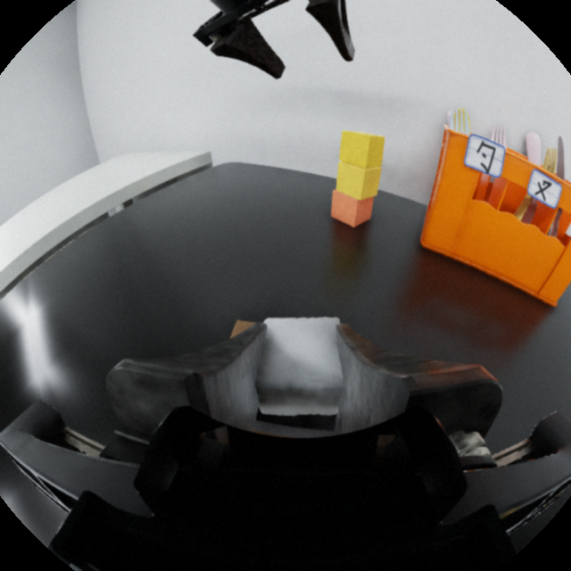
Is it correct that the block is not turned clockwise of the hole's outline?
Yes
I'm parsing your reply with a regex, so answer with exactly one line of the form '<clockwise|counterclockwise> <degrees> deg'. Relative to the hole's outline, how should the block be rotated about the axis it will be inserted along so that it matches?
clockwise 8 deg
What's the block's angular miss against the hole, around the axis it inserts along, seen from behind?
8 degrees counterclockwise
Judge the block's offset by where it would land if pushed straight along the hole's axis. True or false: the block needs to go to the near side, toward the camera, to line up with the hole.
True
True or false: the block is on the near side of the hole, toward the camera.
False
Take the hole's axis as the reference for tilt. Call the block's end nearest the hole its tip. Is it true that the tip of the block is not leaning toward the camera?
No
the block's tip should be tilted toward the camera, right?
no
